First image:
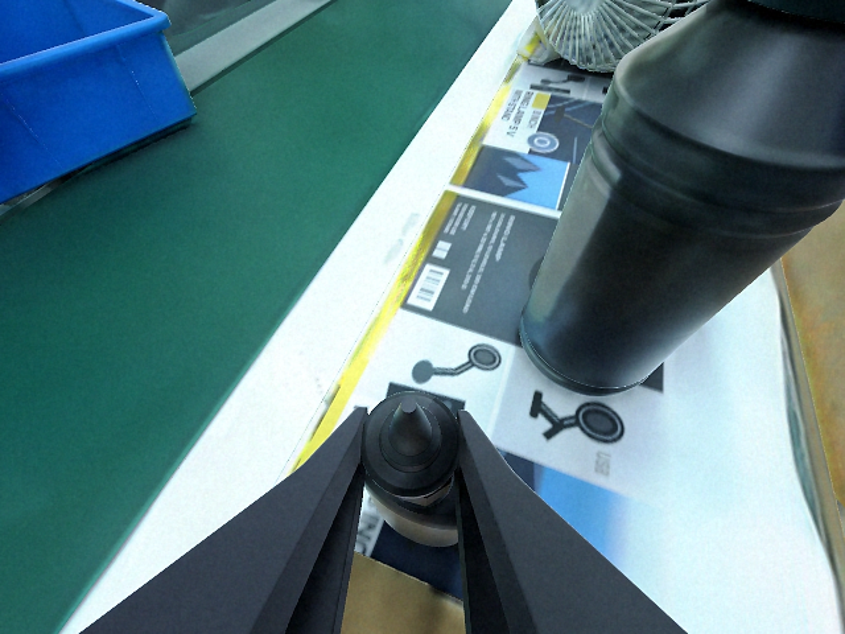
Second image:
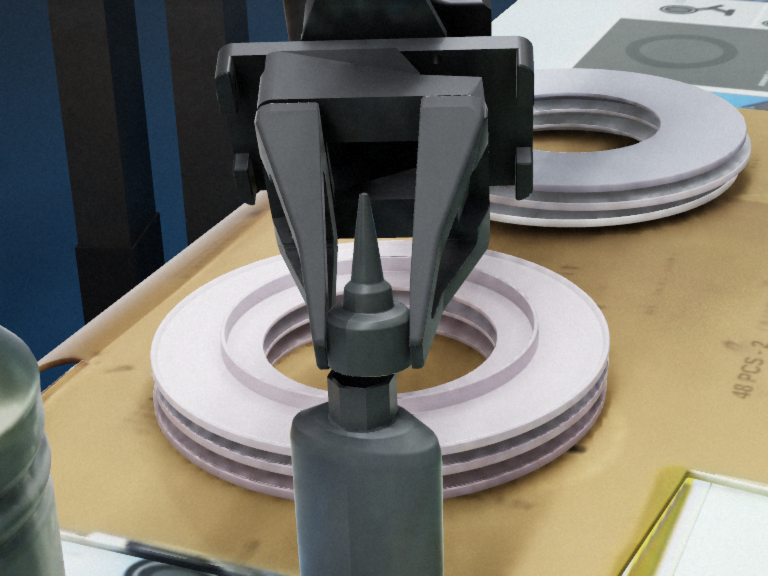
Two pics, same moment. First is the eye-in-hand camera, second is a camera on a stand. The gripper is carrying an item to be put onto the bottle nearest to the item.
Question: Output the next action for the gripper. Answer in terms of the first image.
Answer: Swing the item's tail end 8 degrees toward the top of the picture, pivoting on its lower end. Move the item 2.9 mm to the right and 1.9 mm toward the bottom of the picture. Then push it straight on.
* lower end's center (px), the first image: (411, 448)
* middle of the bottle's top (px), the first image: (421, 460)
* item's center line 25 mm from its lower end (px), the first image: (410, 433)
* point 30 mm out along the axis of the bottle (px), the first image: (422, 426)
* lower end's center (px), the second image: (370, 362)
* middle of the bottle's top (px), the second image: (361, 373)
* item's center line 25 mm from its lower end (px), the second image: (367, 282)
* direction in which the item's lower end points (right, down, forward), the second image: [0.03, 0.95, 0.30]
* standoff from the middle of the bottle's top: 5.0 mm
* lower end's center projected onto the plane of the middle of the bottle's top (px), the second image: (371, 376)
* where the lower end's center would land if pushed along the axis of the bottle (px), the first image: (411, 453)
